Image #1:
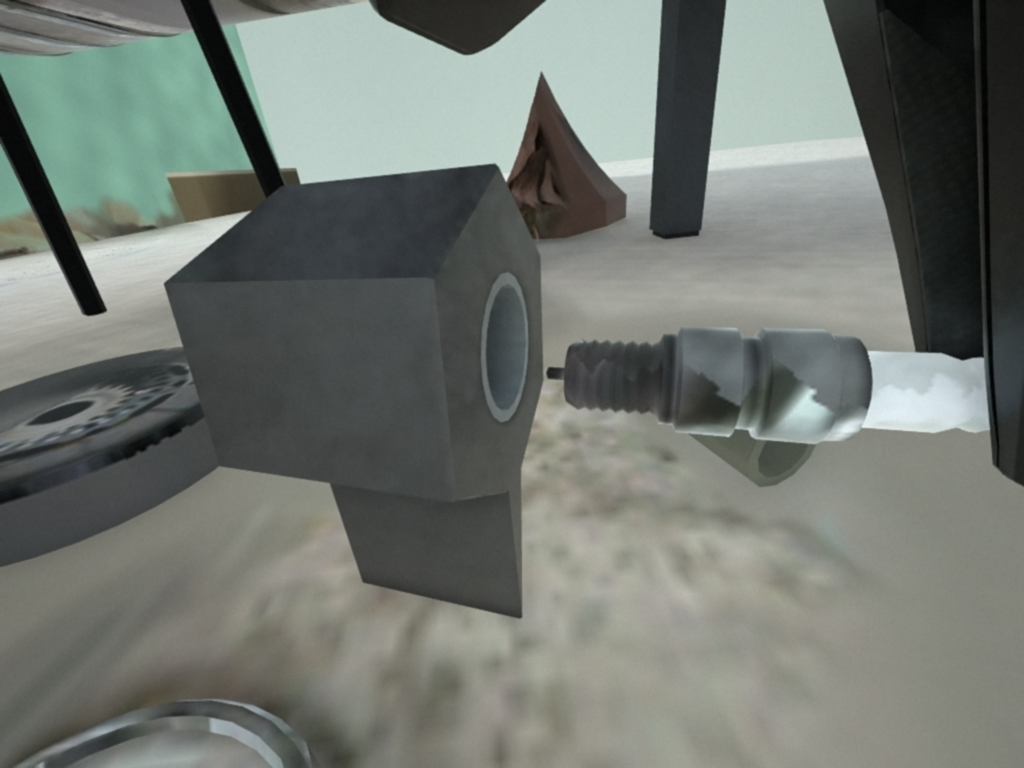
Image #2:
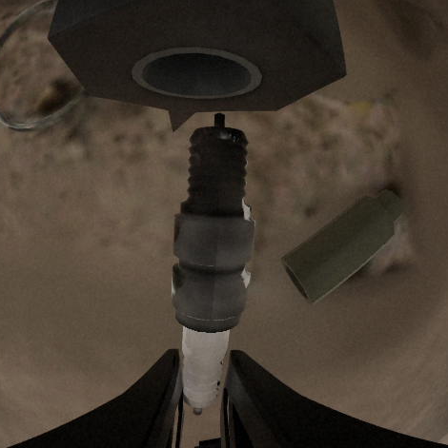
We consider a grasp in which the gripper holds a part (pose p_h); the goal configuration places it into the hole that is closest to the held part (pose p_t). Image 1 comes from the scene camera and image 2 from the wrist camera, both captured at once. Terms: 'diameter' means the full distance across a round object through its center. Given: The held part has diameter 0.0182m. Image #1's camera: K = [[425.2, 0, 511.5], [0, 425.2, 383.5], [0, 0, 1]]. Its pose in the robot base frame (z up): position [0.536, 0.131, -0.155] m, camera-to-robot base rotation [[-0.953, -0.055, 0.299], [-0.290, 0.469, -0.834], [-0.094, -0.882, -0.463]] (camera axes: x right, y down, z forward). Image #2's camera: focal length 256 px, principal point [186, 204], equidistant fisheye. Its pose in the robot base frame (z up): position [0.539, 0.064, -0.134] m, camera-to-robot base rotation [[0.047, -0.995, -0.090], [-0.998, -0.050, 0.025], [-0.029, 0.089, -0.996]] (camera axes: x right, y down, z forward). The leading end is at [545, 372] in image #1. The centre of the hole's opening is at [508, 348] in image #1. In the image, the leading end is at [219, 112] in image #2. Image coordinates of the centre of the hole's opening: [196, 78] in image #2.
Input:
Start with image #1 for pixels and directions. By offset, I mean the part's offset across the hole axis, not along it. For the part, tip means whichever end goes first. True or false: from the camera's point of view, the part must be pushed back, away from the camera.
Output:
False
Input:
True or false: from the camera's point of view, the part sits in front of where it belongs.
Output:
False
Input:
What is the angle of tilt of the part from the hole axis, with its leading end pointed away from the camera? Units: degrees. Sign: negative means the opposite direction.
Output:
0
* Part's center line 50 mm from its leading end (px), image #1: [855, 389]
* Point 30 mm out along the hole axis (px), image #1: [691, 354]
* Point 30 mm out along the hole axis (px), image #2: [189, 226]
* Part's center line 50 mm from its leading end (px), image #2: [207, 319]
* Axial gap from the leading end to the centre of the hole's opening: 5.1 mm
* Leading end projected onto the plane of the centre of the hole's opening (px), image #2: [220, 92]
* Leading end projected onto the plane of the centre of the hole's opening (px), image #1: [520, 371]
